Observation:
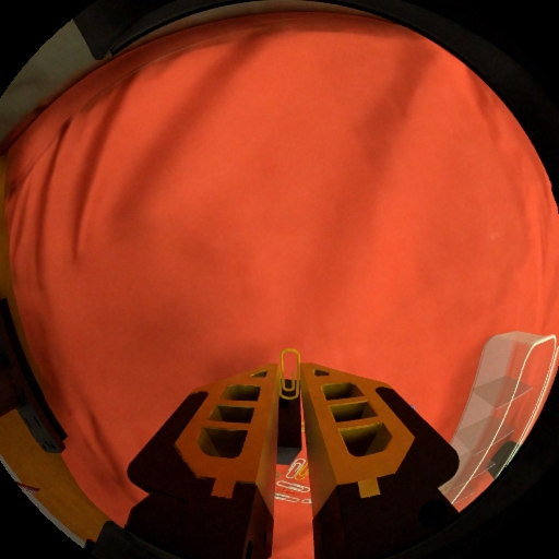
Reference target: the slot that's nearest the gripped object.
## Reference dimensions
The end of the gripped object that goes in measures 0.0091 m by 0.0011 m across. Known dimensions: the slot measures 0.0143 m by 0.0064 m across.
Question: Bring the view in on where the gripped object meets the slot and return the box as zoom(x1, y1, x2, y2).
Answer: zoom(220, 320, 330, 430)
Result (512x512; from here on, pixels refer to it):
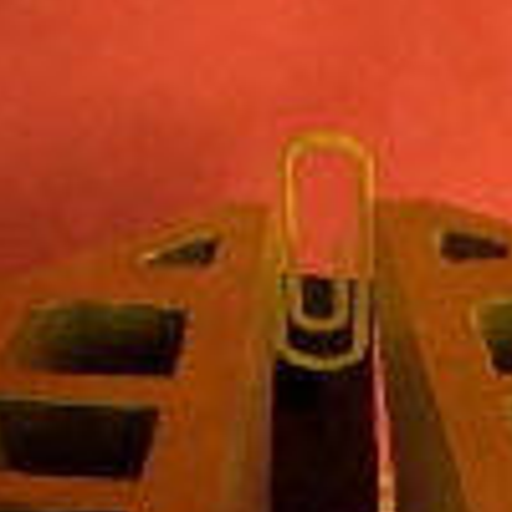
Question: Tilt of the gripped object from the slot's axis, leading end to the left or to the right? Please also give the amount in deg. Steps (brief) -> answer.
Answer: Leading end at (321, 366)
30 mm back along its center line: (314, 175)
If it were straight, that would be at (390, 177)
The difference has a component of 74.0 px to the left
At about 12.15 px/mm, that's 74.0 / 12.15 = 6.1 mm
Its tail end leans asin(6.1 / 30) = 12° that way, so its leading end points to the right
=> Right, 12°
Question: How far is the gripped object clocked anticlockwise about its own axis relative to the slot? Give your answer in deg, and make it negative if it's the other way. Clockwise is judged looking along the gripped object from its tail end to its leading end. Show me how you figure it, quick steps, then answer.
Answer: Across its leading end, its midline runs from (289, 365) to (353, 367)
Matched to the slot, that would run from (288, 367) to (353, 366)
So it's rolled about 4° clockwise
=> -4
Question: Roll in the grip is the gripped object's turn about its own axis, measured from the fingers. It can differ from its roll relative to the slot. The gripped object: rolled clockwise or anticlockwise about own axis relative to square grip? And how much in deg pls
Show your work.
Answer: Across its leading end, its midline runs from (289, 365) to (353, 367)
Square in the fingers, that would run from (288, 367) to (353, 365)
So it's rolled about 6° clockwise
=> Clockwise, 6°
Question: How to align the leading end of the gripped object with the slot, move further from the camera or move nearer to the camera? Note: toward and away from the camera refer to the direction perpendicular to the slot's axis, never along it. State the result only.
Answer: Nearer
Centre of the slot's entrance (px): (253, 383)
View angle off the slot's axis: 32°
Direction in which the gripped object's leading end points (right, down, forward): [0.05, 0.88, 0.47]
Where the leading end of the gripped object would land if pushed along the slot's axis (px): (314, 384)
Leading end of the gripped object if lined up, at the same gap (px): (258, 365)
